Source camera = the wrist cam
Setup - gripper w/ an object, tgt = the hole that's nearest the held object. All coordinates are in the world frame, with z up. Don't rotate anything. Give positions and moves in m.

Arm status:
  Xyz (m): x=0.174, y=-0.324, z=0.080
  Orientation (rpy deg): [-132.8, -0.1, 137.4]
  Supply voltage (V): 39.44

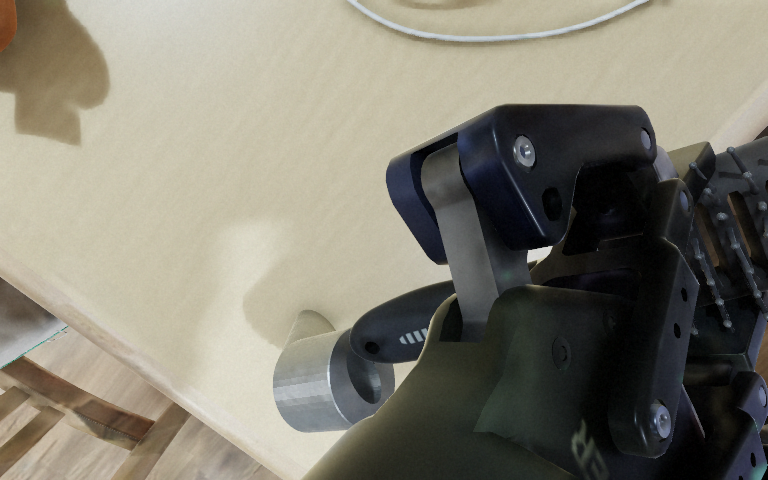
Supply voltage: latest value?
39.44 V
